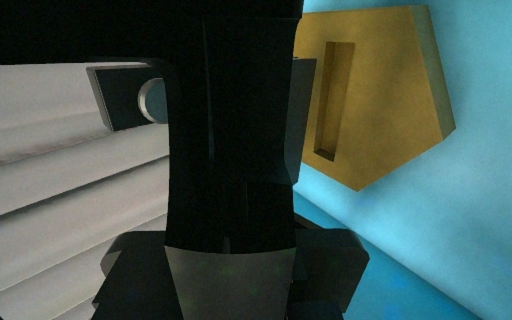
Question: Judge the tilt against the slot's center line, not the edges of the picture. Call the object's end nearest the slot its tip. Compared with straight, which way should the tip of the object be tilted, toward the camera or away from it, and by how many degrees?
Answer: Toward the camera, 11°
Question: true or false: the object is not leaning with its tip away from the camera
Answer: false
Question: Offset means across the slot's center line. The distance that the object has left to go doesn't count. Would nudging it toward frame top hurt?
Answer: No
